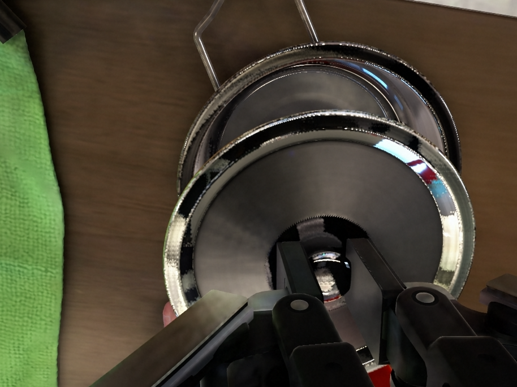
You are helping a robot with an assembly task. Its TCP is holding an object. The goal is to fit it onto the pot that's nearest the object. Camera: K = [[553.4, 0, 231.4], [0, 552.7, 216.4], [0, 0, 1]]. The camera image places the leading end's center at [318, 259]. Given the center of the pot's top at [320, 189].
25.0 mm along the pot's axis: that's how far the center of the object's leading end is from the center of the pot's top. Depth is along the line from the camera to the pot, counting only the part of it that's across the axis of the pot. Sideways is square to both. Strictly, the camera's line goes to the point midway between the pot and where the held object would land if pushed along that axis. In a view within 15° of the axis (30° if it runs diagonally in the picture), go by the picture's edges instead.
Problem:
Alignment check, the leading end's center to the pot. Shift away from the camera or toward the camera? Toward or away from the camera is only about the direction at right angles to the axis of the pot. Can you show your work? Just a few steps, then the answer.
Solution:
Leading end at [318, 259], pot at [320, 189]
Gap along the axis ≈ 25.0 mm
Pushed straight on, it lands at [305, 224]
Its miss has a component of 26.6 px away from the camera
Scale that way ≈ 2.5 px/mm
Offset = 26.6 / 2.5 = 10.6 mm
Final answer: toward
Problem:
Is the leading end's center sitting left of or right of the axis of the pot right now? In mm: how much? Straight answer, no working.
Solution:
left, 9.4 mm
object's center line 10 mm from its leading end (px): [325, 276]
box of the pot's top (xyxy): [178, 41, 461, 306]
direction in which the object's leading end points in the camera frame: [-0.06, -0.43, 0.90]
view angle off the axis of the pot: 26 degrees
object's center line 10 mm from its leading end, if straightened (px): [324, 276]
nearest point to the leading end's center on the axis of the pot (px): [335, 221]
